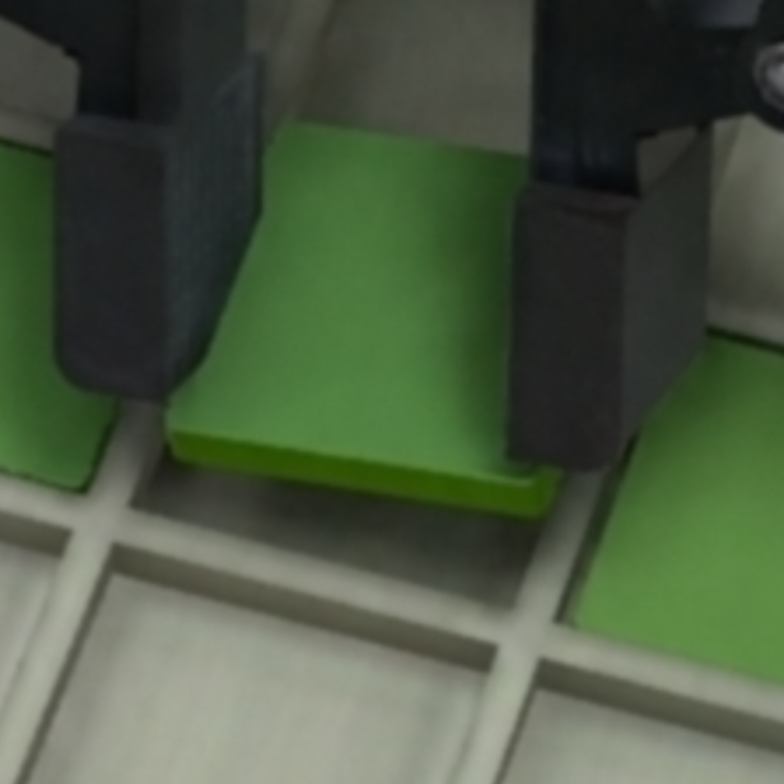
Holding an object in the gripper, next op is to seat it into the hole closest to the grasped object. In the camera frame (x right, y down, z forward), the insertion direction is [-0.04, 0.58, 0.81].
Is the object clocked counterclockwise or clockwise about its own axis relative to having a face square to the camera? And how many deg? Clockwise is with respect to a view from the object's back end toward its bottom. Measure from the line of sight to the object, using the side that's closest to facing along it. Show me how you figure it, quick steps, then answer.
Across its bottom, its midline runs from (229, 303) to (600, 360)
Square to the camera, that would run from (223, 382) to (603, 280)
So it's rolled about 29° clockwise
=> Clockwise, 29 degrees
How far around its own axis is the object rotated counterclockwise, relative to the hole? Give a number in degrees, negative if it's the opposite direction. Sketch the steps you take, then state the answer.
Across its bottom, its midline runs from (229, 303) to (600, 360)
Matched to the hole, that would run from (229, 303) to (600, 360)
So it's rolled about 0°
=> 0
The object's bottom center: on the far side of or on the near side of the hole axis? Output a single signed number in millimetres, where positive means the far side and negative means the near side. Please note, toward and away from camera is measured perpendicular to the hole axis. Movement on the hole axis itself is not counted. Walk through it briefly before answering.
Bottom at (413, 331), hole at (378, 403)
Gap along the axis ≈ 9.1 mm
Pushed straight in, it lands at (409, 413)
Its miss has a component of 8.5 px to the near side
Scale that way ≈ 12.14 px/mm
Offset = 8.5 / 12.14 = 0.7 mm
=> -0.7
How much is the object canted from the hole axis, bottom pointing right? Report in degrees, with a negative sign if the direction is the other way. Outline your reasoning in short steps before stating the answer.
Bottom at (413, 331)
10 mm back along its center line: (388, 239)
If it were straight, that would be at (417, 238)
The difference has a component of 28.8 px left
At about 15.5 px/mm, that's 28.8 / 15.5 = 1.9 mm
Its back end leans asin(1.9 / 10) = 11° that way, so its bottom points right
=> 11
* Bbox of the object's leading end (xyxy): [169, 151, 654, 518]
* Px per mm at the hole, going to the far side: 12.1
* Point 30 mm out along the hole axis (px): (390, 124)
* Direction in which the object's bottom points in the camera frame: [0.15, 0.58, 0.80]
